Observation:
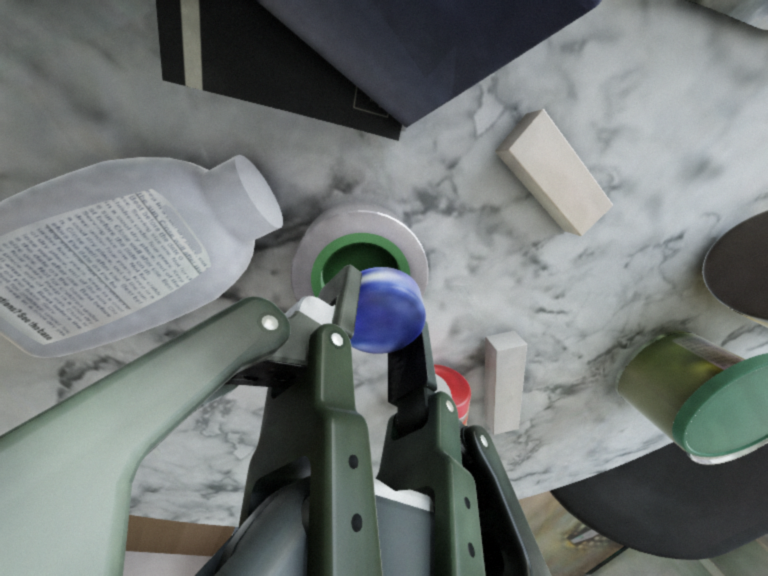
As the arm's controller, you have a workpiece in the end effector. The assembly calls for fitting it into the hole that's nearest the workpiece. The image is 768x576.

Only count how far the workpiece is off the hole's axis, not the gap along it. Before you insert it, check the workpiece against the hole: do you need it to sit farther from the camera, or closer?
Closer

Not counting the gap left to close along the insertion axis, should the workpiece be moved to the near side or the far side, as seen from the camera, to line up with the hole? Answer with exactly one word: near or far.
near

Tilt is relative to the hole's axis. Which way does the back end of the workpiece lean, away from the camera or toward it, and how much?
Away from the camera, 8.3 degrees.

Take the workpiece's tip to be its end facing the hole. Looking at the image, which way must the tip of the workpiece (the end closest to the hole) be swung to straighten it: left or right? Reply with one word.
left

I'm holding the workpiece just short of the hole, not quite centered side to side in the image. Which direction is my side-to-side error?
Rightward.
